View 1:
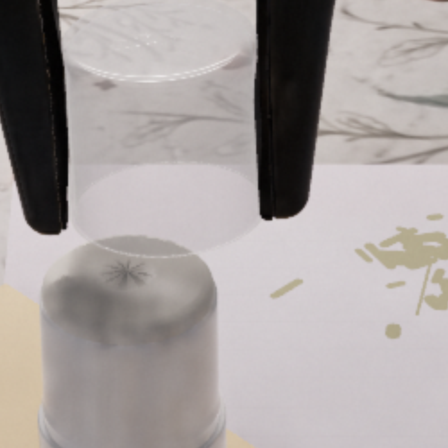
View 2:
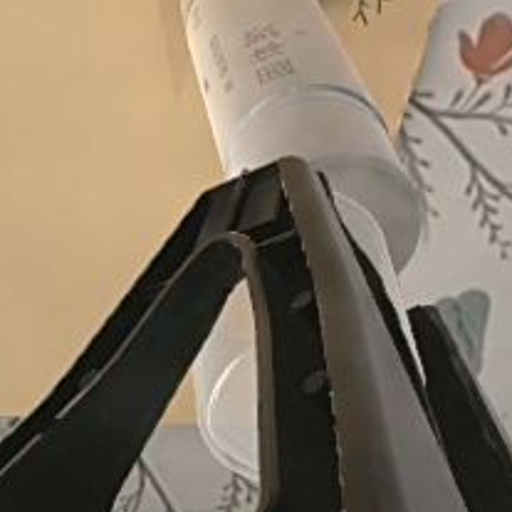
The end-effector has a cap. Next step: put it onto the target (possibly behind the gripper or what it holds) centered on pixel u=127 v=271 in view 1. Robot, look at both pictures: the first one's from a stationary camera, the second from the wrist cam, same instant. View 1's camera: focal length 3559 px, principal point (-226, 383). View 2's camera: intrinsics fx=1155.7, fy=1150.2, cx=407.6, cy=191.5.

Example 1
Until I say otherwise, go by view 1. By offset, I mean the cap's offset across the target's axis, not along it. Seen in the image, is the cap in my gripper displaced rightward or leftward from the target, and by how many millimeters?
Rightward, 5.5 mm

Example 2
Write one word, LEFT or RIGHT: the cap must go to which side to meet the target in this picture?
LEFT

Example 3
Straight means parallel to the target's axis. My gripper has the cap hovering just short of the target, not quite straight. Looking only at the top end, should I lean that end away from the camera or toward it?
Toward the camera.

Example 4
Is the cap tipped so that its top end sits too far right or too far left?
left

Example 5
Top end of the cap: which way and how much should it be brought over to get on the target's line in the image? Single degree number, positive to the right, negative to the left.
2°

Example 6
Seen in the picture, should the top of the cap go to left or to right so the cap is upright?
right

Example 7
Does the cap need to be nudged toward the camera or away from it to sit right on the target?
Toward it

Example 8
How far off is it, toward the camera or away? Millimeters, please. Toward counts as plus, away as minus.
-6.8 mm

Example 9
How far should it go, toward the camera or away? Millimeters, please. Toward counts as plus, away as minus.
+6.8 mm
